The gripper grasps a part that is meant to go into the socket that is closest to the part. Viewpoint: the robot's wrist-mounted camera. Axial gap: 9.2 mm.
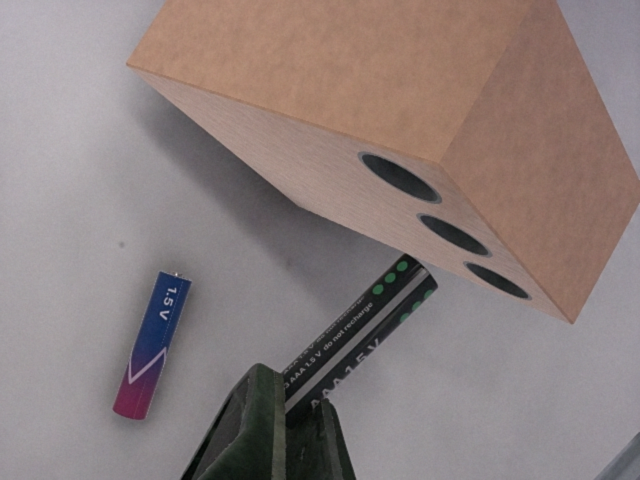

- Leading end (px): (422, 268)
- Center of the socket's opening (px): (453, 235)
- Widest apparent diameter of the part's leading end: 49 px
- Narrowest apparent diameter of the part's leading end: 8 px
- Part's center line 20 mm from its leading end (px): (355, 334)
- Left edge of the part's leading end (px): (405, 251)
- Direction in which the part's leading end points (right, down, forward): [0.72, -0.69, 0.09]
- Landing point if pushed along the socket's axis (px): (443, 232)
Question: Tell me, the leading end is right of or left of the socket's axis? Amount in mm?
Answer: 2.2 mm left
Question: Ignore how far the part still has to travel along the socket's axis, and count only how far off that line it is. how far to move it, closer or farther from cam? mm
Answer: closer, 1.9 mm
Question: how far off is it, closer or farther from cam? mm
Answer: farther, 1.9 mm
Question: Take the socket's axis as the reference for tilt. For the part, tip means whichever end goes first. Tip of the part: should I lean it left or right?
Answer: Left.
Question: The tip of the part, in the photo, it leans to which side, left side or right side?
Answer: right
